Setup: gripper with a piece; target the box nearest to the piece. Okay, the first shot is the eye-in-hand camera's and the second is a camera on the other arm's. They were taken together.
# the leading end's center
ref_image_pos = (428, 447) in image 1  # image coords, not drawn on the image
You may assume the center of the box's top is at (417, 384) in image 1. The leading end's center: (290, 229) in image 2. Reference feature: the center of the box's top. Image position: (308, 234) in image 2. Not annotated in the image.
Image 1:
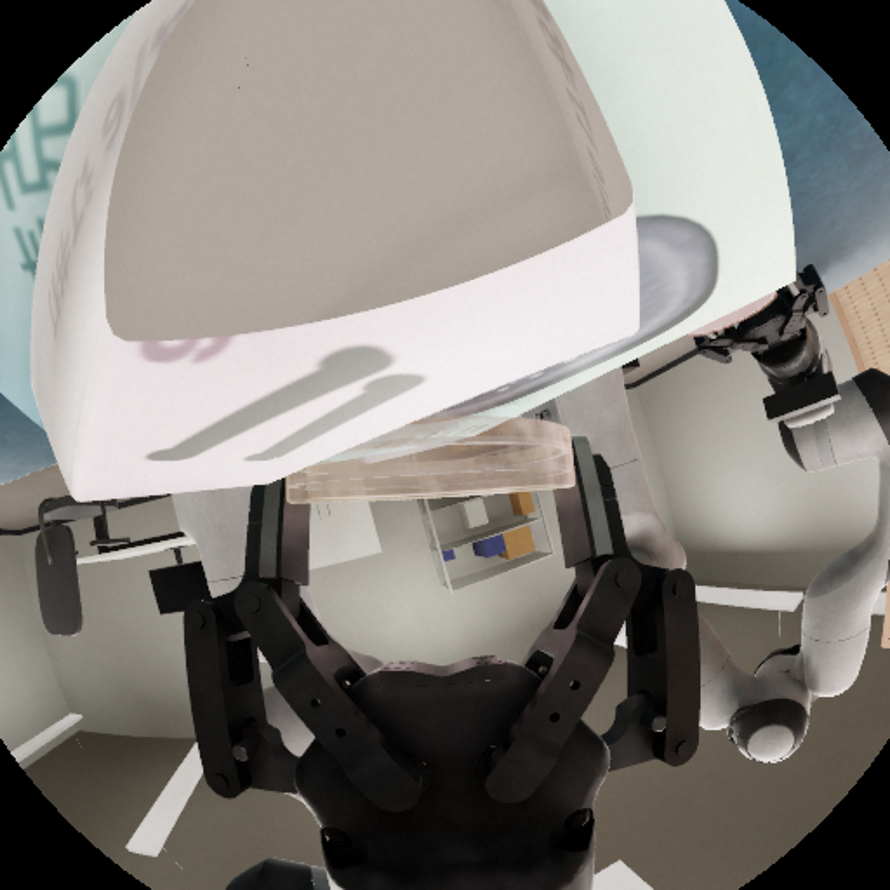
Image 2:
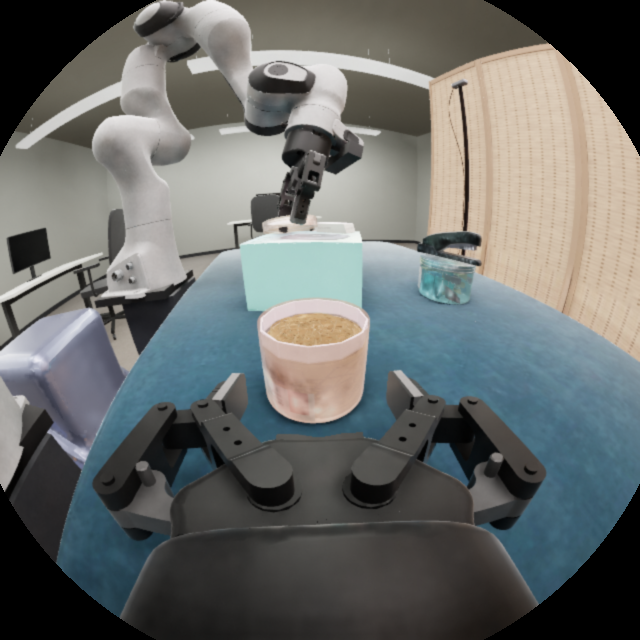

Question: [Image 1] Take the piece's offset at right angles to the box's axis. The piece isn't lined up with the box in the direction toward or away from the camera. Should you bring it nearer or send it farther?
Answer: Nearer

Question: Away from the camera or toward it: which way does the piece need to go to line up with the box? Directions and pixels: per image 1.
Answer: toward

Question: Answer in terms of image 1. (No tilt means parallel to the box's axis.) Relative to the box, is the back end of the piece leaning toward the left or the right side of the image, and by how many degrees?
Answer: Toward the left side, 12 degrees
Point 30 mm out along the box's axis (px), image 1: (453, 514)
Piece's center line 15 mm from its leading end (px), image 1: (431, 497)
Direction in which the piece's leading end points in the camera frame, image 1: [-0.06, -0.99, 0.14]
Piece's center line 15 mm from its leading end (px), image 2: (289, 220)
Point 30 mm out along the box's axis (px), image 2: (308, 216)
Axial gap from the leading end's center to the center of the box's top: 10.3 mm
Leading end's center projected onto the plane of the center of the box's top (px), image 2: (290, 236)
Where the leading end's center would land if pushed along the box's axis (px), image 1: (419, 415)

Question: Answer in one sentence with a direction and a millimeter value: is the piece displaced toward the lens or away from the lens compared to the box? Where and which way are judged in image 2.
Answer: It is displaced 9.2 mm toward the lens.
